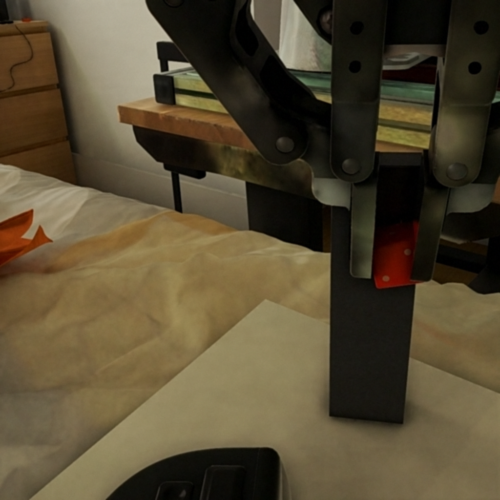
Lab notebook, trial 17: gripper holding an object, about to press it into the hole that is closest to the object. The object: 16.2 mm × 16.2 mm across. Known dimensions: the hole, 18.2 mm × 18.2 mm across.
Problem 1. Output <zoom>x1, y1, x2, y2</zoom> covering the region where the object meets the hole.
<zoom>320, 150, 470, 300</zoom>
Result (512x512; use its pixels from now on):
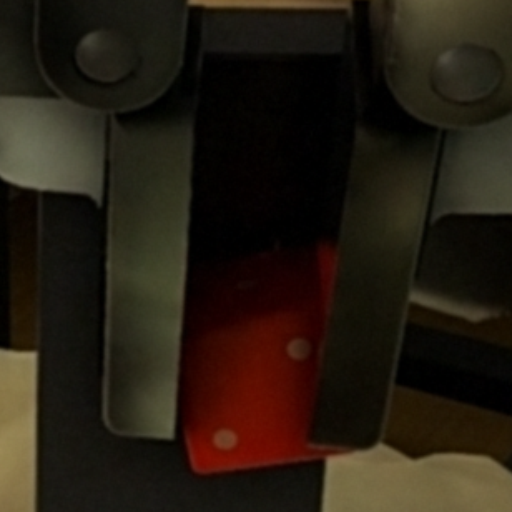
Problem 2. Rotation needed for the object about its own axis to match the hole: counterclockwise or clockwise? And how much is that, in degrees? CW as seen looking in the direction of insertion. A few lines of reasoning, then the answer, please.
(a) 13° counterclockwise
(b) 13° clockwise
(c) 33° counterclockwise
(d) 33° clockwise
Across its leading end, its midline runs from (183, 334) to (342, 309)
Matched to the hole, that would run from (182, 317) to (343, 326)
So it's rolled about 13° counterclockwise
Answer: b
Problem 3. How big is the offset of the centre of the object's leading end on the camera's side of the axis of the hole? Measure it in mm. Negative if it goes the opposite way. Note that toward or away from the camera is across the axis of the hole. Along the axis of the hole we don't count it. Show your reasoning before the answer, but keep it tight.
Leading end at (262, 321), hole at (186, 306)
Gap along the axis ≈ 4.2 mm
Pushed straight in, it lands at (261, 304)
Its miss has a component of 1.7 px towards the camera
Scale that way ≈ 8.61 px/mm
Offset = 1.7 / 8.61 = 0.2 mm
Answer: 0.2
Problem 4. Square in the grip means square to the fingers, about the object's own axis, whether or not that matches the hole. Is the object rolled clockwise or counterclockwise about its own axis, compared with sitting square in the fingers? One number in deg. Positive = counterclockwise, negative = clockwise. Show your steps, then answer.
Across its leading end, its midline runs from (183, 334) to (342, 309)
Square in the fingers, that would run from (182, 316) to (343, 327)
So it's rolled about 15° counterclockwise
Answer: 15
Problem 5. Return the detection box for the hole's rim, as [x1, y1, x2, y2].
[96, 224, 281, 387]
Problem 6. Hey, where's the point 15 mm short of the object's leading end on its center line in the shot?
(261, 389)
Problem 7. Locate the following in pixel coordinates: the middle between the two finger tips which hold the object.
(243, 375)
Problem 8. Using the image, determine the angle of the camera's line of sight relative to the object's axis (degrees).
26°
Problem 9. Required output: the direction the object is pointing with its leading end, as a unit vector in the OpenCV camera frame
[0.23, -0.44, 0.87]
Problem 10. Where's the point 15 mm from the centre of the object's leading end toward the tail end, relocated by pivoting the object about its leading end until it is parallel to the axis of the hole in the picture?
(265, 391)
